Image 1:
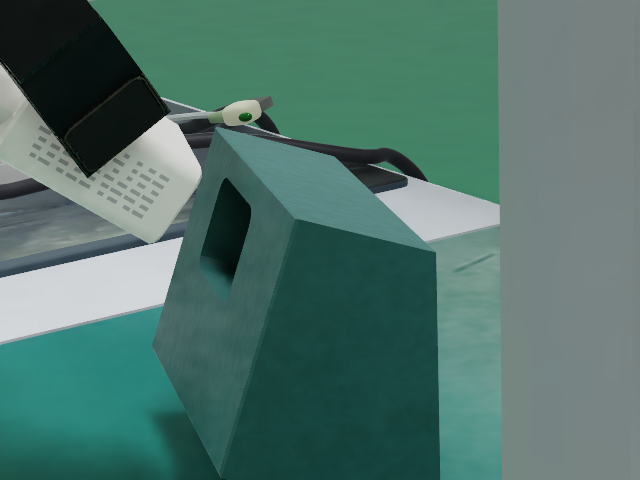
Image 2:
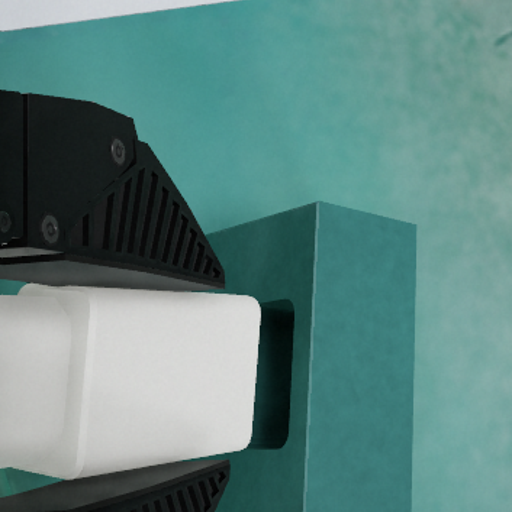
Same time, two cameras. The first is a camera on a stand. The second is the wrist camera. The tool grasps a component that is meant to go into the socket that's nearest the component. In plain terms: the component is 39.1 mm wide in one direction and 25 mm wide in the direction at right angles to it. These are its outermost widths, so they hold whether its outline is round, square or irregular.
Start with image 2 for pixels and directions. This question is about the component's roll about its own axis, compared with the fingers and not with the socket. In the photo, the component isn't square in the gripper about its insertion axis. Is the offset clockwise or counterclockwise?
Clockwise

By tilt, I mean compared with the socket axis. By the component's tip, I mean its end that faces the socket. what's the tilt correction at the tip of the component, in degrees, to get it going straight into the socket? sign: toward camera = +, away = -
+17°

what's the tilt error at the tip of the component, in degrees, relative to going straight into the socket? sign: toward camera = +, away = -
-17°

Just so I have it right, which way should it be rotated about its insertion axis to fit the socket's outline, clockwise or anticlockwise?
Anticlockwise

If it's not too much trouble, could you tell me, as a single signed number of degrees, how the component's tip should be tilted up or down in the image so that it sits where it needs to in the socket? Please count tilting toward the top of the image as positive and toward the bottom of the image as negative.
-5°

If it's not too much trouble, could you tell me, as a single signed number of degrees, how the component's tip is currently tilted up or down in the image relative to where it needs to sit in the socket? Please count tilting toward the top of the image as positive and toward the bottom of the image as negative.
+5°

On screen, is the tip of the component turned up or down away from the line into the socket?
up

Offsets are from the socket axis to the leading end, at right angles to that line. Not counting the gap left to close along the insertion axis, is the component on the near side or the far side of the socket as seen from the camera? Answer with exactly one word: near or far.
near

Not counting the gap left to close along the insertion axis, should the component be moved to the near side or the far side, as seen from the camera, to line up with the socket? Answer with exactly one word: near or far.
far

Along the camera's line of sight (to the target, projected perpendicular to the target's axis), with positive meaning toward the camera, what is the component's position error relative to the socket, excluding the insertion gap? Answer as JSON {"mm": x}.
{"mm": 10.9}
